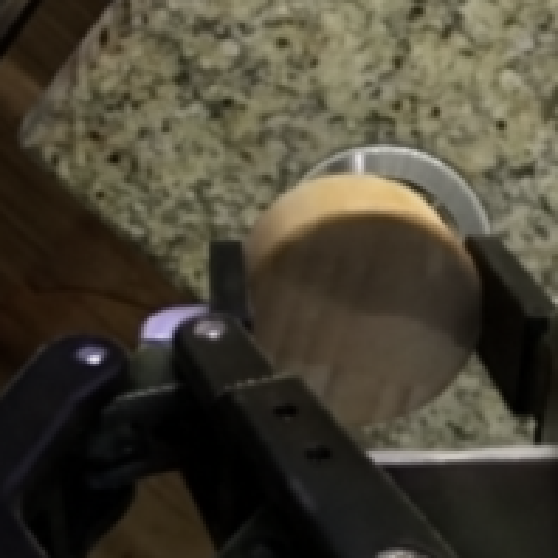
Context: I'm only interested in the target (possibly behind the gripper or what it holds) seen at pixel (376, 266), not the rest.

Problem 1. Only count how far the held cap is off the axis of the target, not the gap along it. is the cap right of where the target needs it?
no

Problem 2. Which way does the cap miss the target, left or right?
left

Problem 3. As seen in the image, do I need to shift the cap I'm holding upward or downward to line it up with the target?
upward

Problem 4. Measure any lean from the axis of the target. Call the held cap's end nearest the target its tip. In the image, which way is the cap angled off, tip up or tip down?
Tip up

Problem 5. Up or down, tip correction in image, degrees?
Down 19°

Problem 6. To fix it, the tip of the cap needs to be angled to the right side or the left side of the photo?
It needs to be angled to the right side.

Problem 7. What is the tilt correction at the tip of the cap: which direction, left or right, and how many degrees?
Right, 13°
